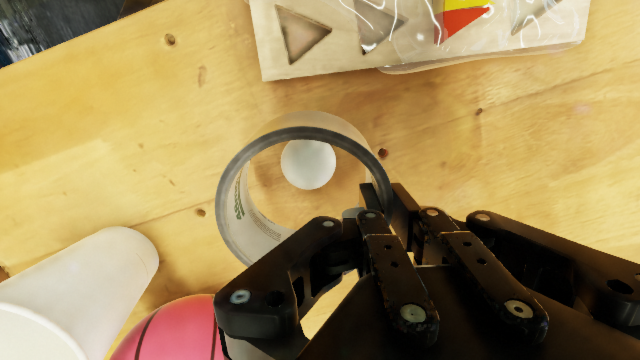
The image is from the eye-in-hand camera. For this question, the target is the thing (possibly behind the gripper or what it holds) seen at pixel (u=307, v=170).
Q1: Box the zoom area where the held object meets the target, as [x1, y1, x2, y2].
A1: [170, 60, 400, 290]
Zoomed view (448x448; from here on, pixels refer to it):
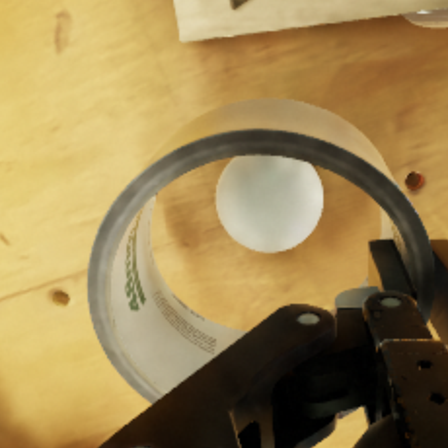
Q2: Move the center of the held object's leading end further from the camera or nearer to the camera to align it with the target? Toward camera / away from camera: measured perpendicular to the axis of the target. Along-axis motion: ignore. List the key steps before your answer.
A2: Leading end at [264, 231], target at [267, 214]
Gap along the axis ≈ 2.6 mm
Pushed straight on, it lands at [264, 228]
Its miss has a component of 14.4 px further from the camera
Scale that way ≈ 2.78 px/mm
Offset = 14.4 / 2.78 = 5.2 mm
So: nearer
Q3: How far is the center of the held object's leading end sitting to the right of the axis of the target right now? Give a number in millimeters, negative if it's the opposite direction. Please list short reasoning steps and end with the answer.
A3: Leading end at [264, 231], target at [267, 214]
Gap along the axis ≈ 2.6 mm
Pushed straight on, it lands at [264, 228]
Its miss has a component of 1.7 px to the left
Scale that way ≈ 2.93 px/mm
Offset = 1.7 / 2.93 = 0.6 mm
So: -0.6
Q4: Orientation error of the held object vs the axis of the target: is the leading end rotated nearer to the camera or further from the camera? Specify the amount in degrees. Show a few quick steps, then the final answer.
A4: If it were straight, the held object would be seen about 19° from end-on
It's seen about 21° from end-on
Its back end leans 21 - 19 = 2° further from the camera, so its leading end points nearer to the camera
So: nearer, 2°
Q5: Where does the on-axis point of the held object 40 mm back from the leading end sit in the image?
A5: [258, 283]
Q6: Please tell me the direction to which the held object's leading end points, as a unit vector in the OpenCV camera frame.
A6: [0.00, -0.37, 0.93]
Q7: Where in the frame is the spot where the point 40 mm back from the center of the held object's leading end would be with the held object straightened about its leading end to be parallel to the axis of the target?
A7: [258, 278]
